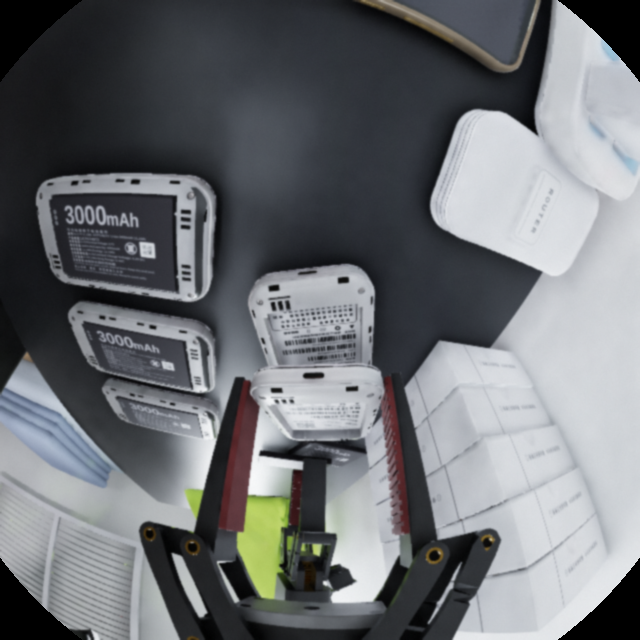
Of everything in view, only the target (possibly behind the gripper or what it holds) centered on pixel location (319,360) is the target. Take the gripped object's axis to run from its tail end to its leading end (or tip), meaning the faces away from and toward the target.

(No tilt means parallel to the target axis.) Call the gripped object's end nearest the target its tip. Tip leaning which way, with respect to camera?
Toward the camera.

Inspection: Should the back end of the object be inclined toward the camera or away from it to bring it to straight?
The back end should be inclined 12.6° toward the camera.

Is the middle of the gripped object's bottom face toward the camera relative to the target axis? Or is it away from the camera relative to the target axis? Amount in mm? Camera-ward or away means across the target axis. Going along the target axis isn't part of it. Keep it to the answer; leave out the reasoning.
Away, 23.4 mm

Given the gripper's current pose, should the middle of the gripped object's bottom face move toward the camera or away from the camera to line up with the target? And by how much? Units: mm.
Toward, 23.4 mm

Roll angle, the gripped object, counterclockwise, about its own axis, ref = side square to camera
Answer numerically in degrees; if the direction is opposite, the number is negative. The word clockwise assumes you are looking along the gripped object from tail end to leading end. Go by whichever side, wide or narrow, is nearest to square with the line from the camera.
4.0

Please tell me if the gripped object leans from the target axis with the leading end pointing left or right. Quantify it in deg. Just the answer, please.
Right, 3.9°

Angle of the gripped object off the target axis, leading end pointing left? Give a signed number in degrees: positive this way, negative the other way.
-3.9

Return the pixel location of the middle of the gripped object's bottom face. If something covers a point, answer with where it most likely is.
x=322, y=402

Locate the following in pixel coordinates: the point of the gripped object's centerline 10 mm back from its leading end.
x=322, y=417

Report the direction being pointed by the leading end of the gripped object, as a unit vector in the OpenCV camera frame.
[0.00, -0.80, 0.60]

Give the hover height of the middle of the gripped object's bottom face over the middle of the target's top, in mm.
13.6 mm

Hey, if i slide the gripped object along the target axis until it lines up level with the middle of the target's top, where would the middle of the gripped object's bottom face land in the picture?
x=321, y=384
